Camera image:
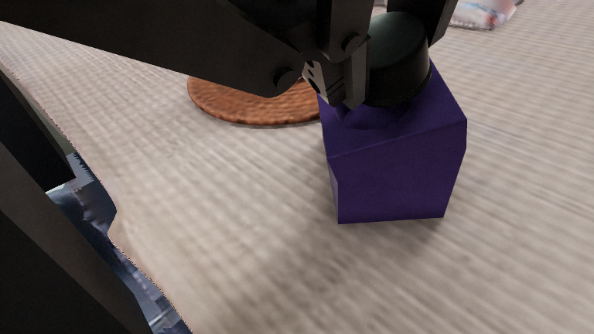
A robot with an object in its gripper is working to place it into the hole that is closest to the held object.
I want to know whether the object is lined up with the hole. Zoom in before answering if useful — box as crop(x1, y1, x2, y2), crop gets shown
crop(300, 0, 510, 210)
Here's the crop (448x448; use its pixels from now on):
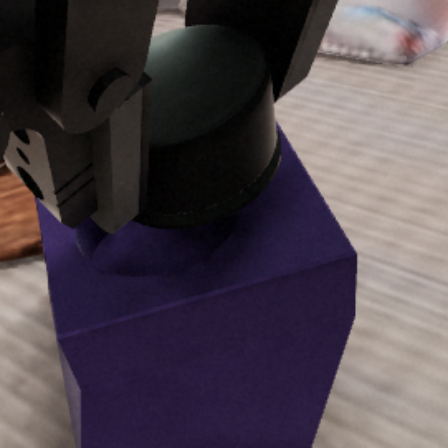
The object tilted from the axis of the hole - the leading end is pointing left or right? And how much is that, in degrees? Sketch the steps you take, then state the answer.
Leading end at (190, 164)
10 mm back along its center line: (180, 120)
If it were straight, that would be at (181, 116)
The difference has a component of 2.4 px left
At about 6.39 px/mm, that's 2.4 / 6.39 = 0.4 mm
Its rear end leans asin(0.4 / 10) = 2° that way, so its leading end points right
Answer: right, 2°
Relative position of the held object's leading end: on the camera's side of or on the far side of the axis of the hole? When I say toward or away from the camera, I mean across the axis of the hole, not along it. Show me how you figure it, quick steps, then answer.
Leading end at (190, 164), hole at (155, 216)
Gap along the axis ≈ 8.4 mm
Pushed straight in, it lands at (197, 200)
Its miss has a component of 5.4 px away from the camera
Scale that way ≈ 3.53 px/mm
Offset = 5.4 / 3.53 = 1.5 mm
Answer: far side
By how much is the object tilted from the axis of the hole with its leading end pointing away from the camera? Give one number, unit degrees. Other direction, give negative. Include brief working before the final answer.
If it were straight, the object would be seen about 53° from end-on
It's seen about 47° from end-on
Its rear end leans 53 - 47 = 6° towards the camera, so its leading end points away from the camera
Answer: 6
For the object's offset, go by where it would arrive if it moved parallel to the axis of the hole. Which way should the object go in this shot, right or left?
It should go left.
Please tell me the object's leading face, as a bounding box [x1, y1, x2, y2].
[107, 105, 281, 229]
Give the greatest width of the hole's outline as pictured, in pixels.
170 px
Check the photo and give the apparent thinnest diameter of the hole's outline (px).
107 px
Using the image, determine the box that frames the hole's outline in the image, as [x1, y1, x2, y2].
[75, 162, 241, 276]
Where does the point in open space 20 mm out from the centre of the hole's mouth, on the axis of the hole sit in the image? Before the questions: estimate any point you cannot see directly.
(133, 126)
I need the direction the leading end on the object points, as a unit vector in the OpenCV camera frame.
[0.38, 0.52, 0.76]
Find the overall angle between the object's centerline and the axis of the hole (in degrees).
6°
